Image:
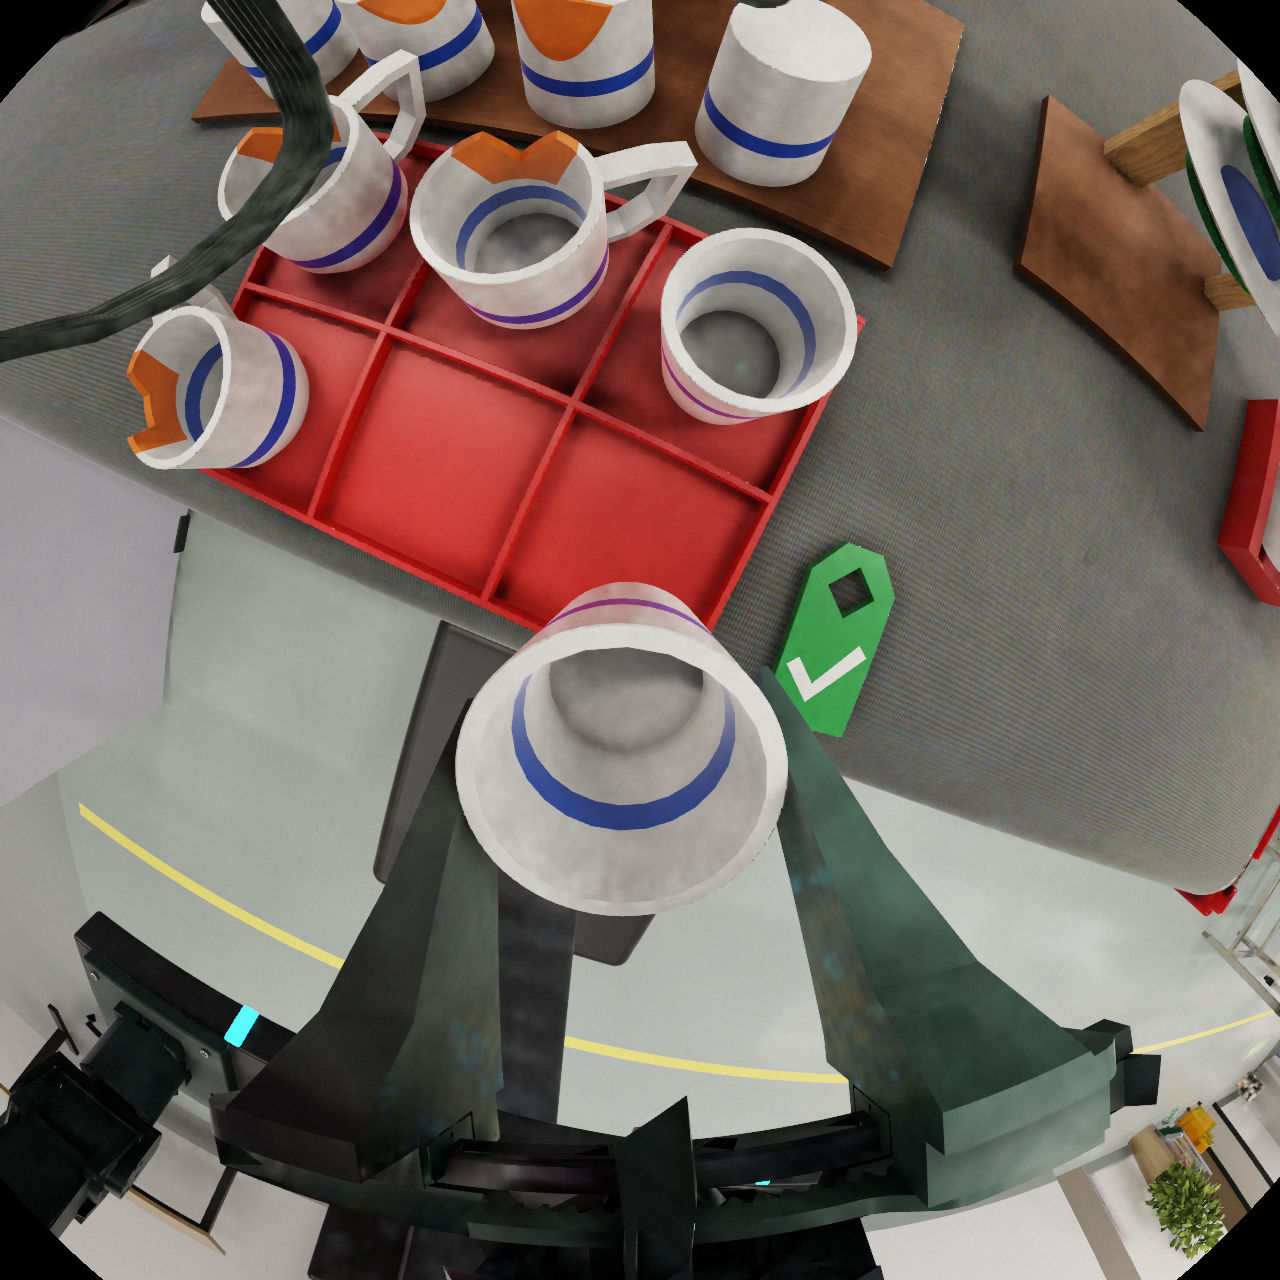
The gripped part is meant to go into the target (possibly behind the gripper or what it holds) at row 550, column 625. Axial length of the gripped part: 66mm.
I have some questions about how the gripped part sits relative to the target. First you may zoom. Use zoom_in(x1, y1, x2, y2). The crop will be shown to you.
zoom_in(220, 260, 950, 990)
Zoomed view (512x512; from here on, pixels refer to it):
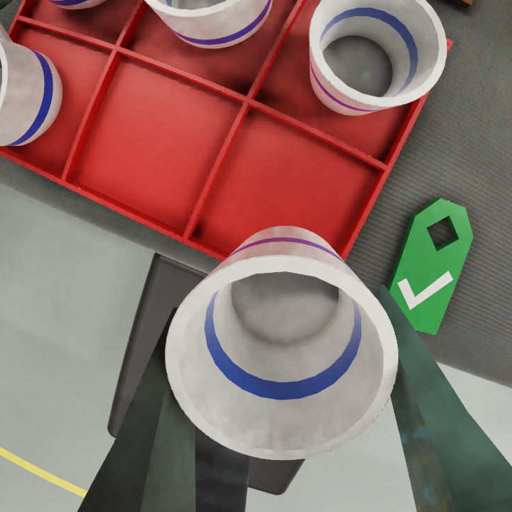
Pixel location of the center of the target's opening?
(284, 203)
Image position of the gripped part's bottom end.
(285, 284)
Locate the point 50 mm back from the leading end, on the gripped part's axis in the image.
(282, 341)
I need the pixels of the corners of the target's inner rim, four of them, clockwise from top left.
(248, 103), (385, 170), (318, 299), (186, 239)
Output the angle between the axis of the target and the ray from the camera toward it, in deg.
5.8°
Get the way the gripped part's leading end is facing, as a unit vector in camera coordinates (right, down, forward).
[-0.01, -0.25, 0.97]
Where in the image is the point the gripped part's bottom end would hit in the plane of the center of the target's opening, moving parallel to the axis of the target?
(285, 251)
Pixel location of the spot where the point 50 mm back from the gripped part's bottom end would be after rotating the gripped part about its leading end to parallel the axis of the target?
(285, 342)
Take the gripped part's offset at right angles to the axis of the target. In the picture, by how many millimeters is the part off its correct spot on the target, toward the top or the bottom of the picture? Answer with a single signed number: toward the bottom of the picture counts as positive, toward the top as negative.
+24.1 mm
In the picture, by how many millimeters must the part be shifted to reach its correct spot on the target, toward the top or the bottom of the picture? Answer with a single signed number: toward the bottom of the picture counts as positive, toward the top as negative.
-24.1 mm
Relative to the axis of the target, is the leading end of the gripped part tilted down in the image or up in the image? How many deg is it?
Down, 0.5°
